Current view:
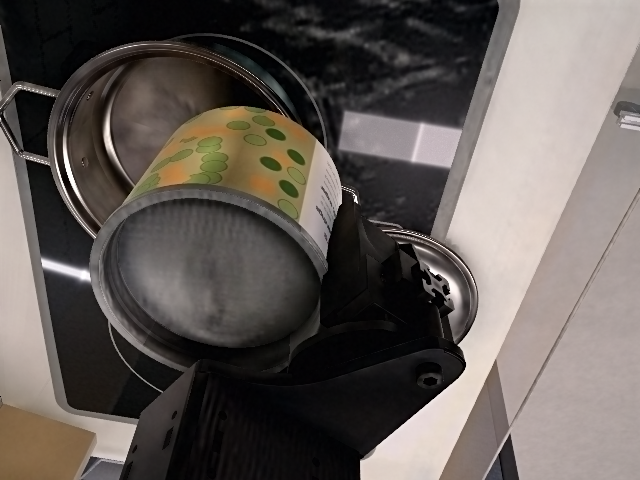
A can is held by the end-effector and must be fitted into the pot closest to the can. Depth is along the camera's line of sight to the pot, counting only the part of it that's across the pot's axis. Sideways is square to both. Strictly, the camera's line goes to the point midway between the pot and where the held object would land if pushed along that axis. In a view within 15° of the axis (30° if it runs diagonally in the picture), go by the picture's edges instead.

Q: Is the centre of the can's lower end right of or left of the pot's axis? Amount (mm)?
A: 24 mm right

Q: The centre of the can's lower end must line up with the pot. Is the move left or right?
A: Left

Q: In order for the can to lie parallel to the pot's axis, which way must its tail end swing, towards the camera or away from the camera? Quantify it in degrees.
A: 0°

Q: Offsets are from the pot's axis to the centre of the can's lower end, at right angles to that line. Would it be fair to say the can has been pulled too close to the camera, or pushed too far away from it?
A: pulled

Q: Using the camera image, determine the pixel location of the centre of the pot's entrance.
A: (181,179)

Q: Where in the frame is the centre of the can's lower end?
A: (249,194)

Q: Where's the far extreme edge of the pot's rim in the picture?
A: (142,265)

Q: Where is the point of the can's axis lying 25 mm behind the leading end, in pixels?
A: (234,234)

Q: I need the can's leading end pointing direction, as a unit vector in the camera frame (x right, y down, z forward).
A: [0.08, -0.57, 0.82]

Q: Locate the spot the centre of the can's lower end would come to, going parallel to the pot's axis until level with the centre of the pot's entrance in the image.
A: (254,180)

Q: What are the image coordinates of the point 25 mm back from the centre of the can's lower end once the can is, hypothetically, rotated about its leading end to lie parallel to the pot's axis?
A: (234,233)

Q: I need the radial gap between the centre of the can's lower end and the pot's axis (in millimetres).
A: 28
